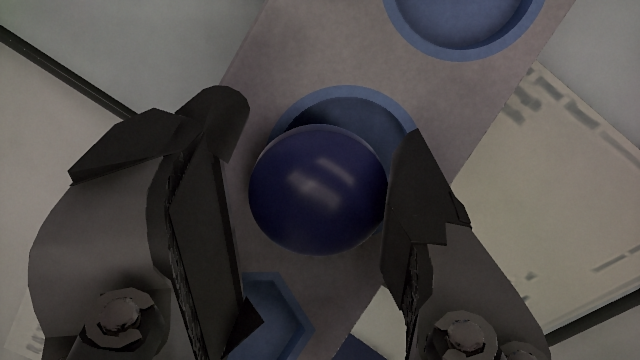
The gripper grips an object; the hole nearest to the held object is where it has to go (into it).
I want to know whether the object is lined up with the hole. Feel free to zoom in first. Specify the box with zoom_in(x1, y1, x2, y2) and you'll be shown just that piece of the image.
zoom_in(150, 30, 450, 330)
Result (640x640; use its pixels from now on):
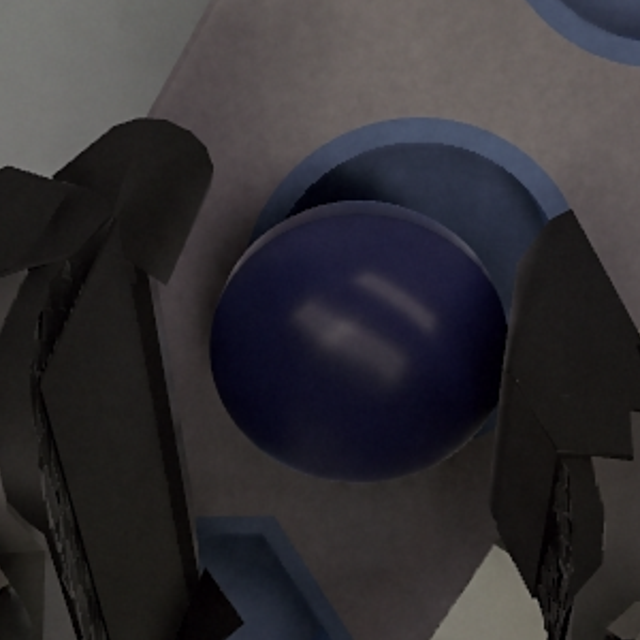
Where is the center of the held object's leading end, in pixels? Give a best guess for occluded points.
(359, 328)
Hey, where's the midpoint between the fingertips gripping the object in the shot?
(358, 280)
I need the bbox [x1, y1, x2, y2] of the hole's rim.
[266, 142, 562, 429]
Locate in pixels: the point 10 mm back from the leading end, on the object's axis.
(359, 372)
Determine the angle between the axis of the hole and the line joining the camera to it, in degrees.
17.1°
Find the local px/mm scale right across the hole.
9.2
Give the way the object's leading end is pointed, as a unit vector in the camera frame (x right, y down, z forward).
[0.00, -0.42, 0.91]
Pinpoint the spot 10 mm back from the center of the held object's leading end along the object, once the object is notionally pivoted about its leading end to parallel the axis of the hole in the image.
(366, 359)
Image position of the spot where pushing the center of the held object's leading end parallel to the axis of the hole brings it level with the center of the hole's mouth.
(356, 311)
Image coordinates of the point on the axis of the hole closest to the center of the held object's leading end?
(421, 306)
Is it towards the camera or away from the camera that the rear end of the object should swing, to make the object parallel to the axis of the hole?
Towards
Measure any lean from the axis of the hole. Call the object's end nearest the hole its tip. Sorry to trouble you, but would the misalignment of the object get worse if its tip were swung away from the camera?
No
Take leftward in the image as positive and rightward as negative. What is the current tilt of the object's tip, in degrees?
-5.5°
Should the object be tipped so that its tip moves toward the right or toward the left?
Its tip should move toward the left.
